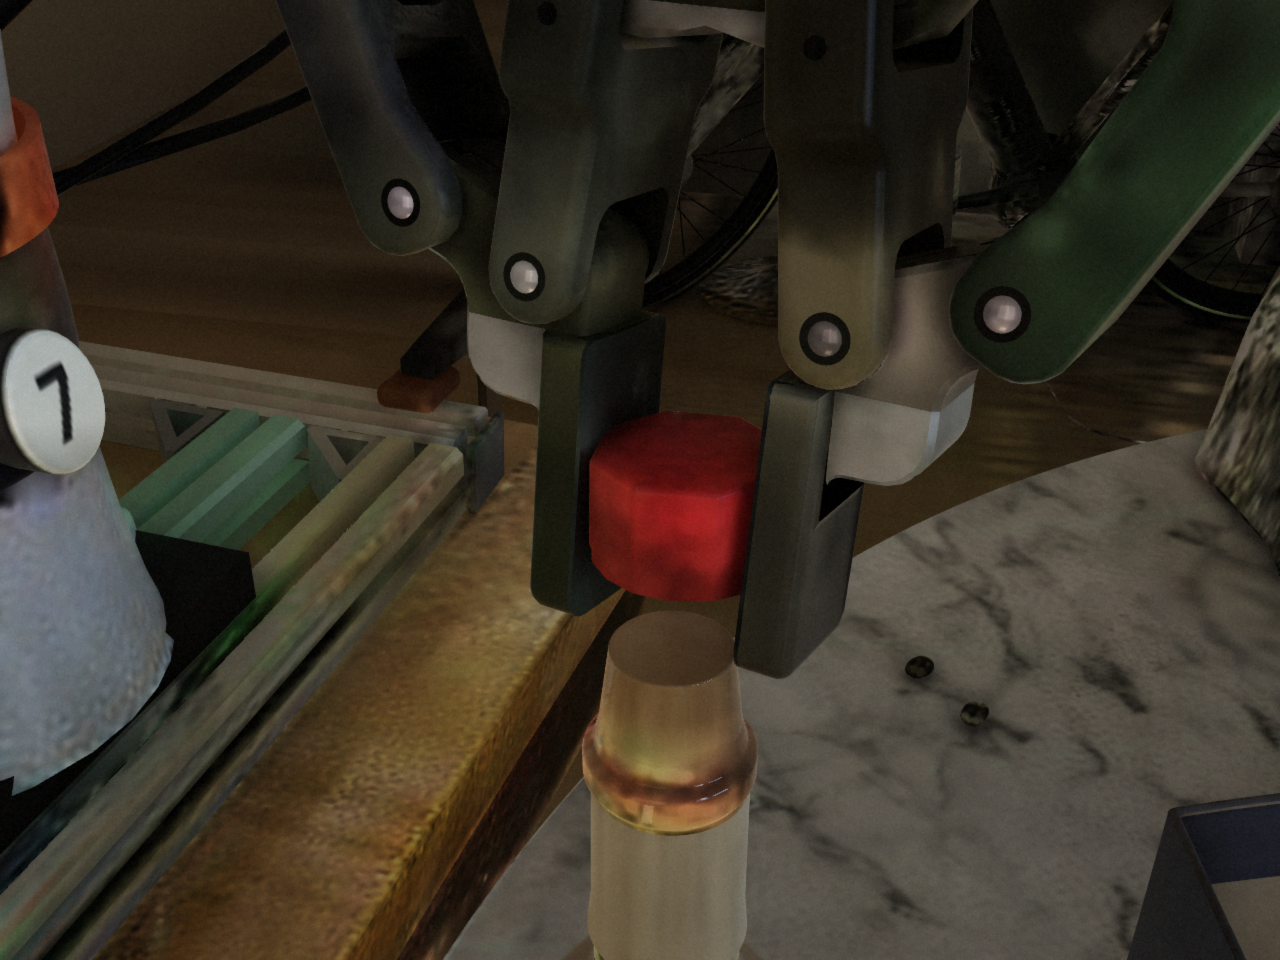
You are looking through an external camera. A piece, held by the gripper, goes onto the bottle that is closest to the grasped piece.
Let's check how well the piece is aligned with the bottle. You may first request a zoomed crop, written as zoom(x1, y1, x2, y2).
zoom(320, 270, 880, 830)
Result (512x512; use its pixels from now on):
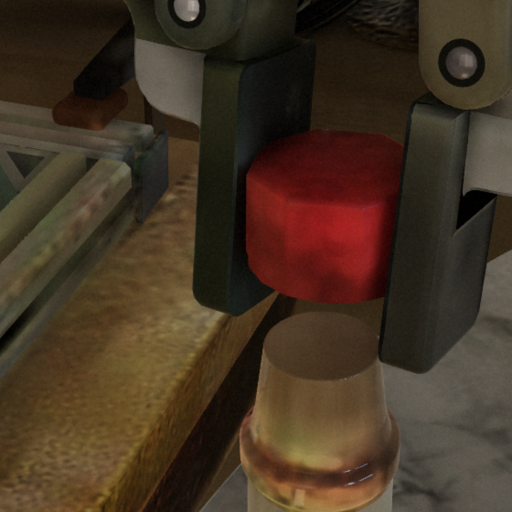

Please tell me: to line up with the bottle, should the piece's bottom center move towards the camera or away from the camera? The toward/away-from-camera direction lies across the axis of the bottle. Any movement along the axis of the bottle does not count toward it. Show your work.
Bottom at x=334, y=258, bottle at x=321, y=344
Gap along the axis ≈ 21.9 mm
Pushed straight on, it lands at x=331, y=381
Its miss has a component of 36.9 px towards the camera
Scale that way ≈ 4.04 px/mm
Offset = 36.9 / 4.04 = 9.1 mm
=> Away

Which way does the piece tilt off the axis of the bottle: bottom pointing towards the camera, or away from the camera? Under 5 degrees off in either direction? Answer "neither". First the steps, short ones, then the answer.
Bottom at x=334, y=258
10 mm back along its center line: x=337, y=194
If it were straight, that would be at x=335, y=196
The difference has a component of 2.2 px away from the camera
At about 3.67 px/mm, that's 2.2 / 3.67 = 0.6 mm
Its tail end leans asin(0.6 / 10) = 3° that way, so its bottom points towards the camera
=> neither

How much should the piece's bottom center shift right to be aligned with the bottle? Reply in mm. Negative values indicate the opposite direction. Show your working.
Bottom at x=334, y=258, bottle at x=321, y=344
Gap along the axis ≈ 21.9 mm
Pushed straight on, it lands at x=331, y=381
Its miss has a component of 10.6 px right
Scale that way ≈ 6.59 px/mm
Offset = 10.6 / 6.59 = 1.6 mm
=> -1.6

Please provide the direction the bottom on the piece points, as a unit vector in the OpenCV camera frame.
[-0.02, 0.89, 0.45]

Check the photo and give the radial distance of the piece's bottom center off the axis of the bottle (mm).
9.3
